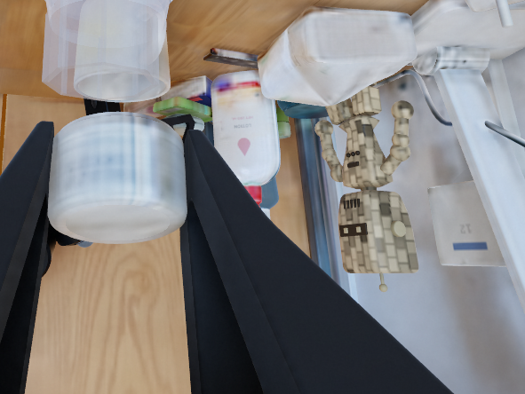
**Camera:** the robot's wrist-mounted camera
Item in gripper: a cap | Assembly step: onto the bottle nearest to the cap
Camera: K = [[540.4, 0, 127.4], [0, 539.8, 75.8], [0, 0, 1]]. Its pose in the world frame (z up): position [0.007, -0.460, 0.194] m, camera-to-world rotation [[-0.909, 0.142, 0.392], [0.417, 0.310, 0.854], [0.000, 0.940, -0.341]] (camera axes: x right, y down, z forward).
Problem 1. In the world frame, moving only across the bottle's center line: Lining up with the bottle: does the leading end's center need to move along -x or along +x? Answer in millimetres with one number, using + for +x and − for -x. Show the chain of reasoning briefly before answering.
Move right ≈ -3.7 mm, along [-0.89, 0.45, 0.00]
Move to the far side ≈ -13.7 mm, along [0.45, 0.89, 0.00]
x: -3.7 × -0.89 + -13.7 × 0.45 = -2.9 mm
Final answer: -2.9

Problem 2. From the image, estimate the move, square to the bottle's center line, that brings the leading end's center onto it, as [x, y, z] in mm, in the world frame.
[-2.9, -13.9, 0.0]

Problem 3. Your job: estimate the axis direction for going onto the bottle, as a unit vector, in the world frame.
[0.00, 0.00, -1.00]

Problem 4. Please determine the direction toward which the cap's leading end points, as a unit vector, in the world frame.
[0.12, 0.23, -0.97]

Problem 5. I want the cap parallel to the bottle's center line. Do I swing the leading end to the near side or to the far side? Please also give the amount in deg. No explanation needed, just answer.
15 degrees to the near side

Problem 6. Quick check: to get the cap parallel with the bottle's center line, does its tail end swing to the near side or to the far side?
Far side

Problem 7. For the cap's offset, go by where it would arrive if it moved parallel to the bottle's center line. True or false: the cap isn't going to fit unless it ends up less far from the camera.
True

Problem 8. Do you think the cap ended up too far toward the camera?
No

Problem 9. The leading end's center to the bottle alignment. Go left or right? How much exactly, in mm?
3.7 mm left

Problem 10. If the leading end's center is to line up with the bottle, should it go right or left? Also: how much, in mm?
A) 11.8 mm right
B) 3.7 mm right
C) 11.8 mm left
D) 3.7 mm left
D

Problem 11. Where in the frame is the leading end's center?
(117, 140)

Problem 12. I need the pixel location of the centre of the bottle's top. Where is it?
(100, 83)

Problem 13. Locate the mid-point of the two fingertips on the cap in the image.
(118, 144)

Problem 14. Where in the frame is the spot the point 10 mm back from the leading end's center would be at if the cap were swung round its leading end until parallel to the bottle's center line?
(116, 185)

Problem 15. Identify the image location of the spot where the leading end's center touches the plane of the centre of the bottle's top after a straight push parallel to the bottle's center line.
(117, 103)
